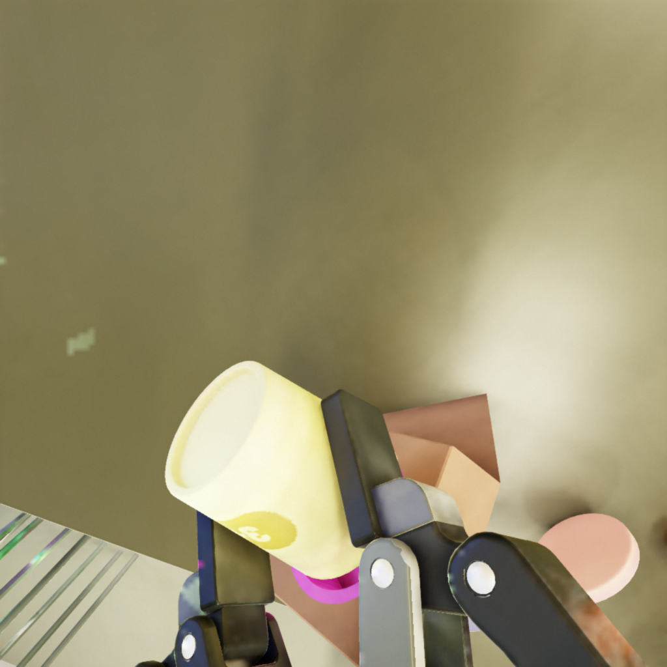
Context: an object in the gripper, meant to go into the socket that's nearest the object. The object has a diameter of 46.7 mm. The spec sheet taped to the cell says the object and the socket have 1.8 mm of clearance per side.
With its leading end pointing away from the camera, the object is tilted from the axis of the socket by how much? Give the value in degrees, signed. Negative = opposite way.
0.1

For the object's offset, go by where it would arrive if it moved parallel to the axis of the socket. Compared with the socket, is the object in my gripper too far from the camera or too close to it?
It's too close to the camera.

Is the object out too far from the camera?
No
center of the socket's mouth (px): (343, 515)
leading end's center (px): (337, 496)
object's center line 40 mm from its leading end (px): (239, 438)
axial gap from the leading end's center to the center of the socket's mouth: 0.0283 m
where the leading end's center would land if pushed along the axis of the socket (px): (391, 525)
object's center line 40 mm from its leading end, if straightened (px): (237, 442)
